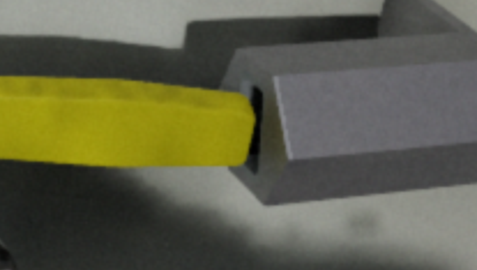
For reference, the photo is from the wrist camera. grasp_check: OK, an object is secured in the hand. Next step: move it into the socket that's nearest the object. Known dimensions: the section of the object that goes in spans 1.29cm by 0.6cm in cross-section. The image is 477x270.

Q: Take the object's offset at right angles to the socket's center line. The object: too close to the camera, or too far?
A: Too close
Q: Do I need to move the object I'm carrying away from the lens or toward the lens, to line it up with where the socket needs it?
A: I need to move it away from the lens.
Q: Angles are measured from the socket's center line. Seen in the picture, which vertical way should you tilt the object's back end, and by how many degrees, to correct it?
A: Down, 8°
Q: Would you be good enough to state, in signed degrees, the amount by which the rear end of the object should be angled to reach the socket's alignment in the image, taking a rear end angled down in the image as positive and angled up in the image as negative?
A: +8°
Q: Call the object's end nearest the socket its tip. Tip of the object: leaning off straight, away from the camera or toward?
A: Toward
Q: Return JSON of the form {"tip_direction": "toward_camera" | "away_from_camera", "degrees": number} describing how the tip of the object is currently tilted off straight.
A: {"tip_direction": "toward_camera", "degrees": 8}
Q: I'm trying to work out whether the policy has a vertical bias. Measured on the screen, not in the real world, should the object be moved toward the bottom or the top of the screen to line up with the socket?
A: Top
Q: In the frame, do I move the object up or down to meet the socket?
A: up
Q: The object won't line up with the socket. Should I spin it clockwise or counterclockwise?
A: Spin it 13° counterclockwise.
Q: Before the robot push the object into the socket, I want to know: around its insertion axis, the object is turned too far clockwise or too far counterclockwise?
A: Too far clockwise
